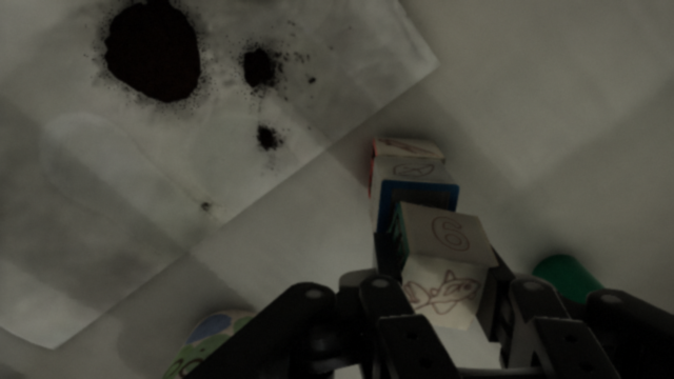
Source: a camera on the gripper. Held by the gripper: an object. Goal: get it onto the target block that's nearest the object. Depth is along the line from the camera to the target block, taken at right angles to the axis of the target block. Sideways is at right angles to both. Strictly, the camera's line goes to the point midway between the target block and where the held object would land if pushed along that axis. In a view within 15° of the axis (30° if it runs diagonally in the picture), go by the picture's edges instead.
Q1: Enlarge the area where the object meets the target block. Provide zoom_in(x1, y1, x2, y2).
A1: zoom_in(350, 150, 530, 330)
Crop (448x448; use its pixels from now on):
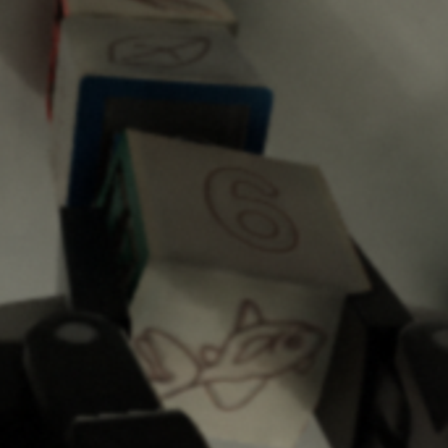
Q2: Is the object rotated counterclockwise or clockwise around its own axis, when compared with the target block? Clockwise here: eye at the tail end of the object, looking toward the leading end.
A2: Clockwise
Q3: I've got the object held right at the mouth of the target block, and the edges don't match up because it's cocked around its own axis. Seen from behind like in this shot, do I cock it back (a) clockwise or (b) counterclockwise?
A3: b
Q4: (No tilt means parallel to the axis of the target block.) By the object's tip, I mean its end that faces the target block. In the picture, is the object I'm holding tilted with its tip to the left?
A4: No
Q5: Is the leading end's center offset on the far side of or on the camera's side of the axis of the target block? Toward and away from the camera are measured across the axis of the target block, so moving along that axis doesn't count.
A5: Far side
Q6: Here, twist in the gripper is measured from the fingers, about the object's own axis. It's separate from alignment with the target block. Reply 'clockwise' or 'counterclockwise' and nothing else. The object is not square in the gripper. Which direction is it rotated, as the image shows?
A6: clockwise
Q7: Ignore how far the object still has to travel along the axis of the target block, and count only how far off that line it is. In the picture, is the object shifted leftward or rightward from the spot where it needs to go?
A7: It's shifted rightward.
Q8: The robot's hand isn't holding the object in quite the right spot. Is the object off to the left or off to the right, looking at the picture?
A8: It's off to the right.
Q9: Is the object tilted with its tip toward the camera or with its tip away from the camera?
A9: It's tilted 8.2° with its tip toward the camera.
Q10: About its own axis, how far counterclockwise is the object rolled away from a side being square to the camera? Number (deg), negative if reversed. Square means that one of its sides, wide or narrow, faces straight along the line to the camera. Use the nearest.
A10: -29.6
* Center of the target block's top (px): (165, 169)
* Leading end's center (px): (189, 222)
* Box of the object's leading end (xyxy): [70, 125, 317, 309]
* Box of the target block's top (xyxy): [60, 75, 277, 257]
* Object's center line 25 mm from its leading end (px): (219, 336)
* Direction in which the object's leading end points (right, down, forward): [0.01, -0.52, 0.85]
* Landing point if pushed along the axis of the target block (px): (185, 210)
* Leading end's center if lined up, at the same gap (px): (169, 180)
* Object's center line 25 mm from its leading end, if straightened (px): (224, 312)
